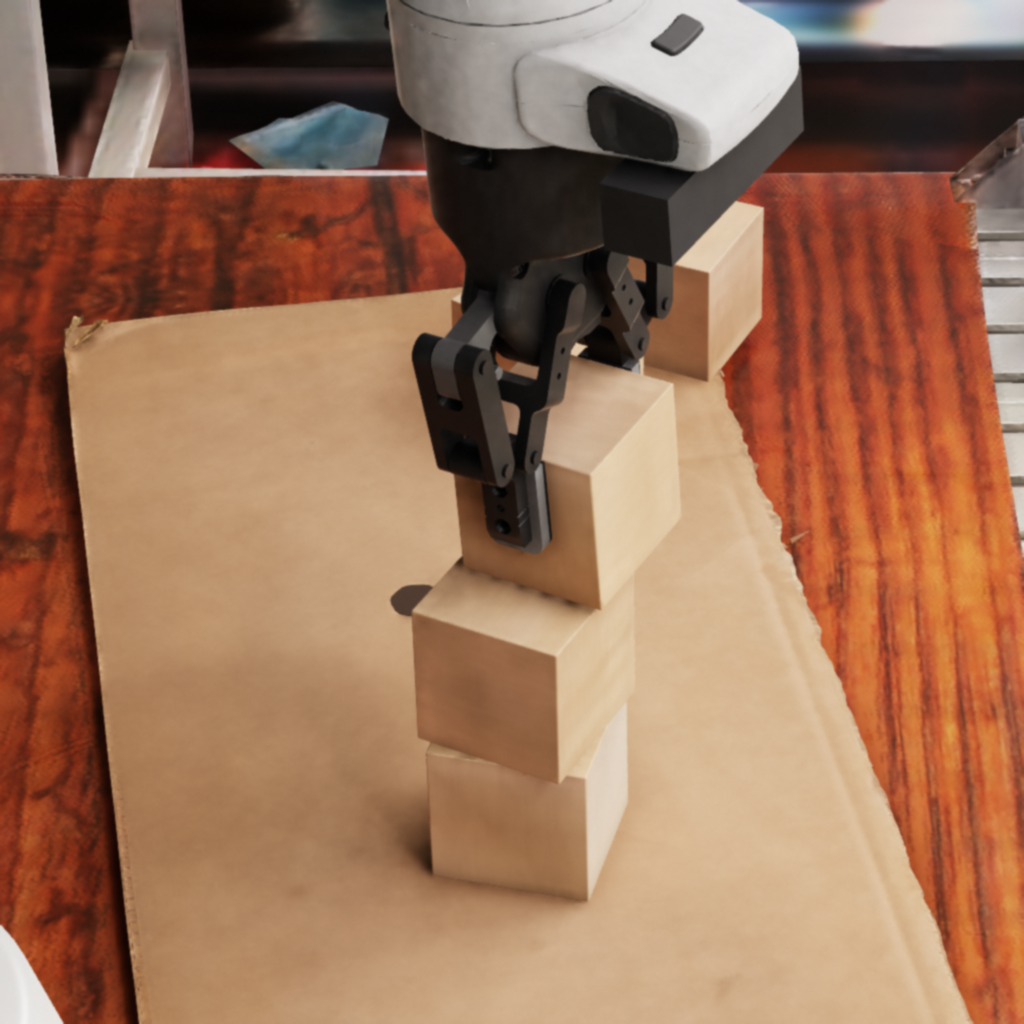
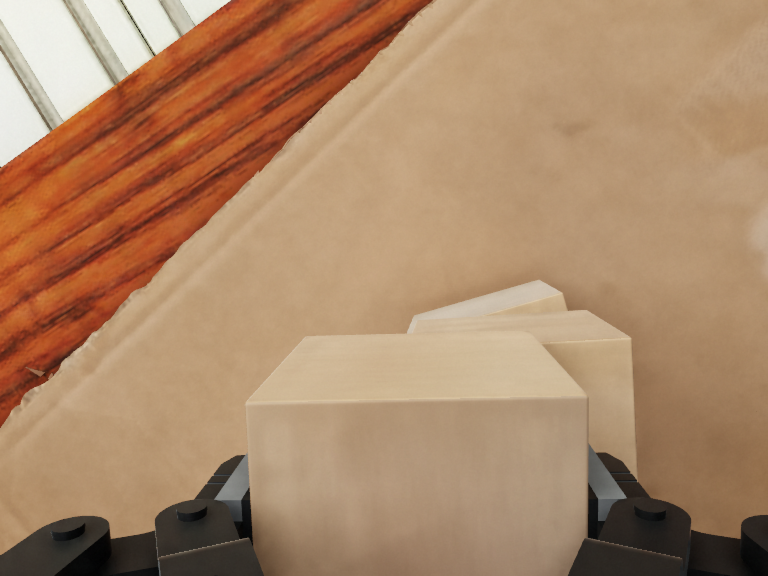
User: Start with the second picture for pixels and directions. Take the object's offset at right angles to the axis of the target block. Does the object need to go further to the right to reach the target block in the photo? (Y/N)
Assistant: Y
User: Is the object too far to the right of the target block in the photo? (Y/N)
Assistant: N
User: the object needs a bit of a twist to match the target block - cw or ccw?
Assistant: ccw
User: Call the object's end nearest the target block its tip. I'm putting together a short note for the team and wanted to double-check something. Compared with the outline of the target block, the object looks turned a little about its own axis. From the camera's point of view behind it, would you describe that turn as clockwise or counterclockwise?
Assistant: Clockwise
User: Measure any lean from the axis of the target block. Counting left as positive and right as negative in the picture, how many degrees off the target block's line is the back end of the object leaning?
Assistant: -3°
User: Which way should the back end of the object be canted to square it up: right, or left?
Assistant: It should be canted left.
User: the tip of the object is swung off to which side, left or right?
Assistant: left
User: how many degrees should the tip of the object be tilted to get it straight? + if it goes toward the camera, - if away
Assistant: -2°
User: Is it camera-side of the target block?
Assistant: Yes.
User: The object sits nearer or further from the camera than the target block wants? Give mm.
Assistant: Nearer, 5.9 mm.
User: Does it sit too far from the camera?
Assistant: No.
